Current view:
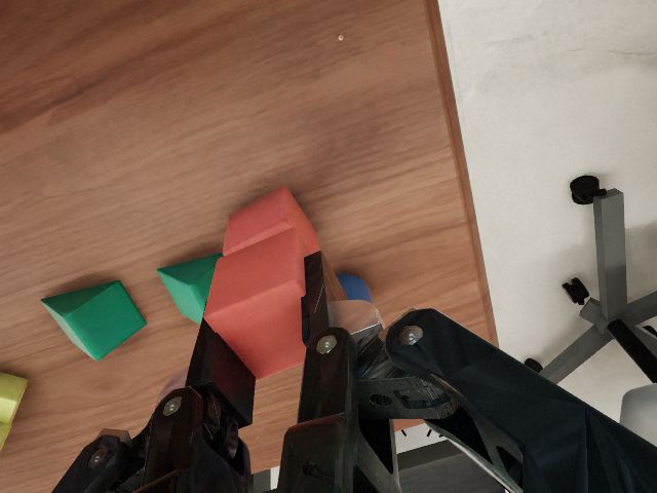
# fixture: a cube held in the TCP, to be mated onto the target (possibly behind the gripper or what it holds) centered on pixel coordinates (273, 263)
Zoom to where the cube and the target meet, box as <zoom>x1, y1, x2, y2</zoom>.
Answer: <zoom>160, 80, 460, 380</zoom>
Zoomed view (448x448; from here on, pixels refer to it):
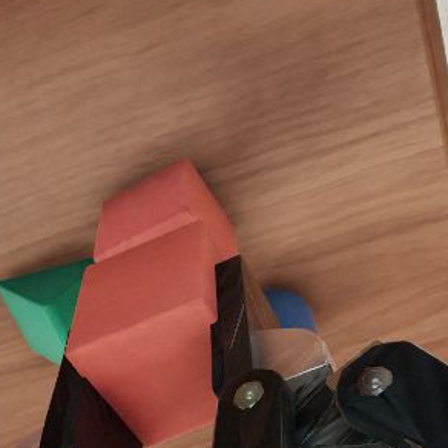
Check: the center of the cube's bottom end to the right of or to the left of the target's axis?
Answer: right
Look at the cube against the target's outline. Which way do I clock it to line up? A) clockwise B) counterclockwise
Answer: B
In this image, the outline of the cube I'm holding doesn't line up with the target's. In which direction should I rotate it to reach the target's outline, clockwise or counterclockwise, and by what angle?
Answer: Counterclockwise, 5°.
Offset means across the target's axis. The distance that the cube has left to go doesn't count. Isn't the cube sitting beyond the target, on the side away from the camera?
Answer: No
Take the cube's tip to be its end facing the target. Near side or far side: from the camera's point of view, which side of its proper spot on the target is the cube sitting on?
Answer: Near side
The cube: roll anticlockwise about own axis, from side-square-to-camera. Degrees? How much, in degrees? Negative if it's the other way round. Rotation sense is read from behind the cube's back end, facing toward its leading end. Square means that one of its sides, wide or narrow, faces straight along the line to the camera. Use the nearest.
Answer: 27
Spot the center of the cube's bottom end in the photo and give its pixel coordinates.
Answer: (173, 291)
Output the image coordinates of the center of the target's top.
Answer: (170, 274)
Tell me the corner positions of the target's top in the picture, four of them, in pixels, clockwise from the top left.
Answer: (90, 258), (188, 207), (245, 288), (153, 333)
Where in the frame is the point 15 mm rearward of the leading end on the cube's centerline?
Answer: (172, 333)
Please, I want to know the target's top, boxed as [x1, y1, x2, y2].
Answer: [90, 207, 245, 333]
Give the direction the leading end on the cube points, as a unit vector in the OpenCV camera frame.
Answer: [-0.09, -0.54, 0.84]
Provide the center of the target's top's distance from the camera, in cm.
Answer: 18.2 cm
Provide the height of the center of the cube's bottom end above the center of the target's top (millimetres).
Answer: 24
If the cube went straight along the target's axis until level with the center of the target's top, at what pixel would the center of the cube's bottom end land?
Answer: (172, 235)
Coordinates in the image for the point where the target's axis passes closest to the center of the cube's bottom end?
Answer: (170, 331)
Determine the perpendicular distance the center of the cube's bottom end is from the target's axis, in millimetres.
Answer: 12
